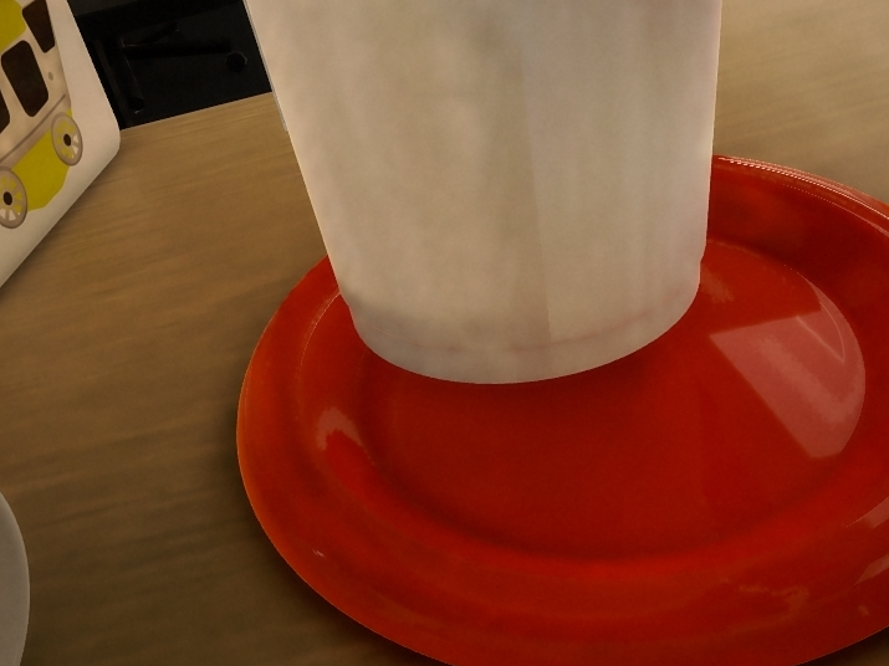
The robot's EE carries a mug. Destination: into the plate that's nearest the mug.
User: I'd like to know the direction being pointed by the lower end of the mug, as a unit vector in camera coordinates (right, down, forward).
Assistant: [0.18, 0.81, 0.56]
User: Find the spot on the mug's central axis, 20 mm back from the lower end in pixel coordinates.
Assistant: (507, 184)
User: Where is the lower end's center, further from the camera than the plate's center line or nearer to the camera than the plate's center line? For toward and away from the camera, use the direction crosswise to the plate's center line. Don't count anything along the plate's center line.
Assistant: Further
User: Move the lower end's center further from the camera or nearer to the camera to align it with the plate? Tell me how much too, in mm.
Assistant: 7.5 mm nearer
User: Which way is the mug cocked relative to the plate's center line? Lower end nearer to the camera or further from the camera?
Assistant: Nearer
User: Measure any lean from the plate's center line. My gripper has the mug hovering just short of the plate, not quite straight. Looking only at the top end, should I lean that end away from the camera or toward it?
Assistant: Toward the camera.
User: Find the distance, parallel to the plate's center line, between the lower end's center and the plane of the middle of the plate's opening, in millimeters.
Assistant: 5.3 mm
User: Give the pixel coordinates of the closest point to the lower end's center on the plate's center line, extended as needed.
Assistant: (591, 298)
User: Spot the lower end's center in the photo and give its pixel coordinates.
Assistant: (520, 282)
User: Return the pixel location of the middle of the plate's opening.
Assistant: (593, 321)
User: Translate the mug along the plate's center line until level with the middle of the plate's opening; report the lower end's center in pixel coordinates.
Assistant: (523, 304)
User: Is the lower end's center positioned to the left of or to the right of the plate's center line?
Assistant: Left
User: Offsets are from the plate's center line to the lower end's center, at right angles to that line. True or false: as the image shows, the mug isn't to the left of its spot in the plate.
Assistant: False
